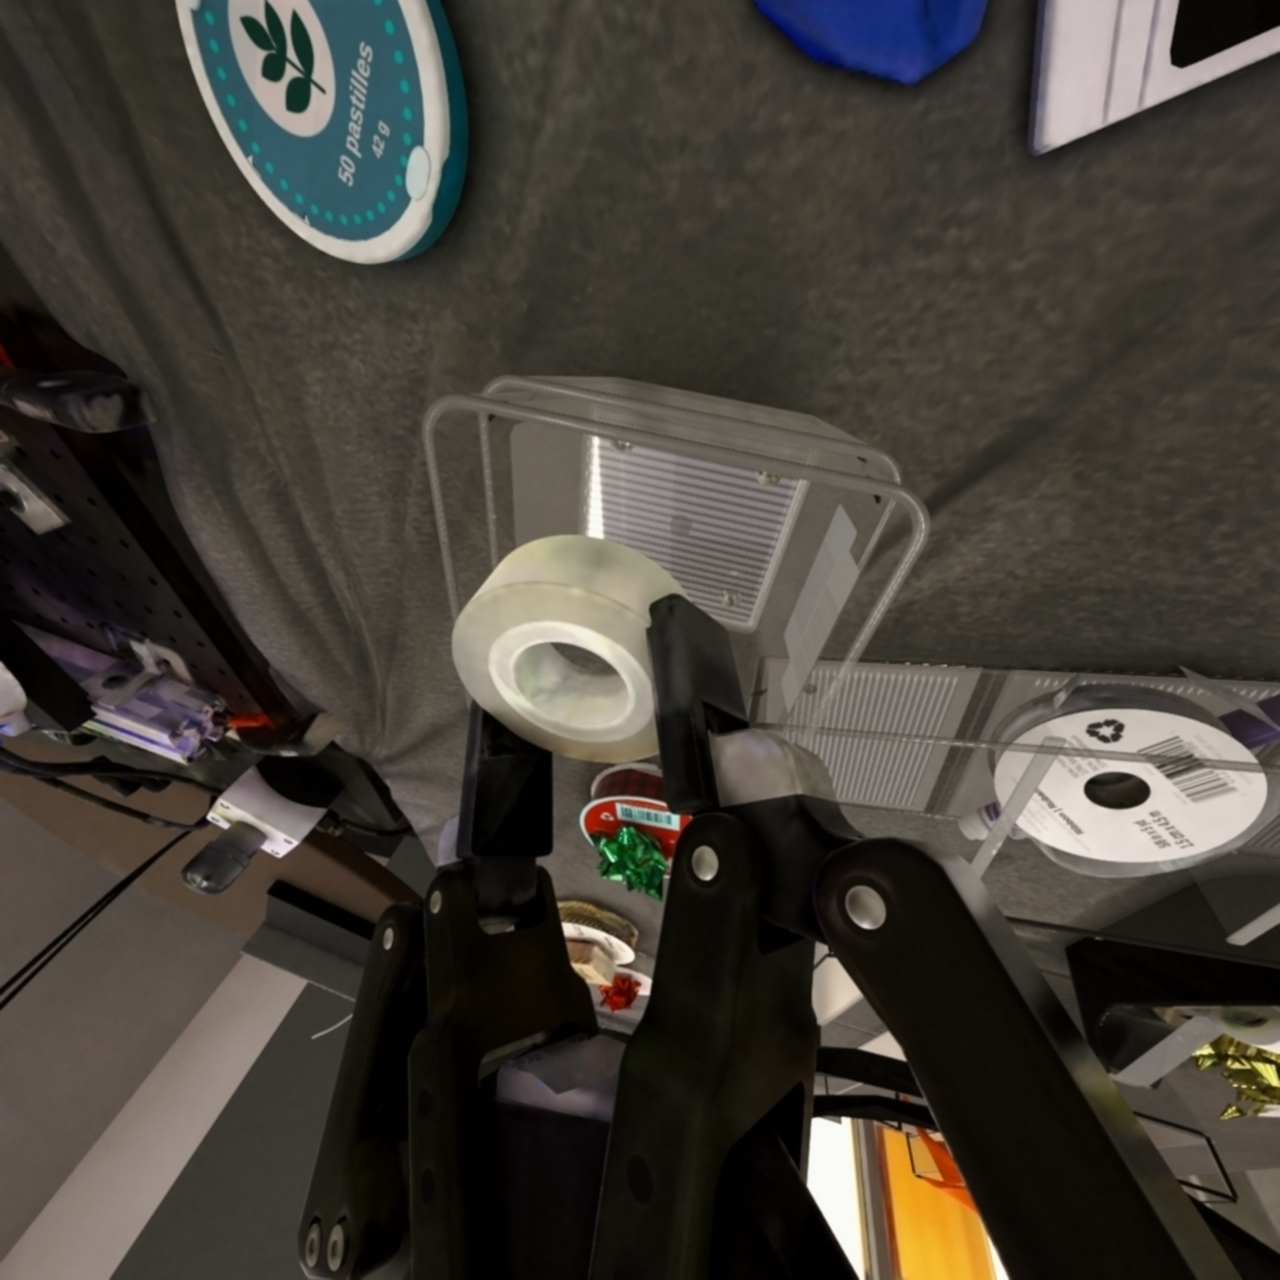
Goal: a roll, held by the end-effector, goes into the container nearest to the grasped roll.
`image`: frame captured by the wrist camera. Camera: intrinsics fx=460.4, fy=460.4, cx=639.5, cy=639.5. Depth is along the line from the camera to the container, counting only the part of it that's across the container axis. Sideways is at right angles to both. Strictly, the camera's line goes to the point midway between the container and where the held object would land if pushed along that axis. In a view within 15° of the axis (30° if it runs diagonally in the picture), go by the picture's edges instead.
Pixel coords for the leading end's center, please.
(593, 633)

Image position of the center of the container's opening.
(633, 647)

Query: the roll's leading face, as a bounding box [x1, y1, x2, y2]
[488, 533, 703, 707]

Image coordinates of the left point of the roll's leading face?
(488, 590)

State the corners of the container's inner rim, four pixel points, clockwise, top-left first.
(424, 399), (934, 506), (766, 803), (474, 721)

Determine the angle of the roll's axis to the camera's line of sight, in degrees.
44°

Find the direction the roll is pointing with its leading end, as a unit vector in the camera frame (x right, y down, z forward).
[0.20, -0.64, 0.74]

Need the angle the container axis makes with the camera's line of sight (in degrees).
41°

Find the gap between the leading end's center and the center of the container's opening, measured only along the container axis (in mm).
2.1 mm

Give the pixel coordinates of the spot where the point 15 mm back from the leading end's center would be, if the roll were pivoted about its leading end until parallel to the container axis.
(572, 673)

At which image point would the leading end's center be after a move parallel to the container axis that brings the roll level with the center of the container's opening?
(595, 628)

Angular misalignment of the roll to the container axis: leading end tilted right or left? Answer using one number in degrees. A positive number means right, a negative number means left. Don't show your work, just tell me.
-3

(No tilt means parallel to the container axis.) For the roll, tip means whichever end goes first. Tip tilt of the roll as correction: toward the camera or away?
As correction, the tip should be tilted 2° away from the camera.

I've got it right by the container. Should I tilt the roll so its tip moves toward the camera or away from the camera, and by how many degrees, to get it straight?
Tip away from the camera, 2°
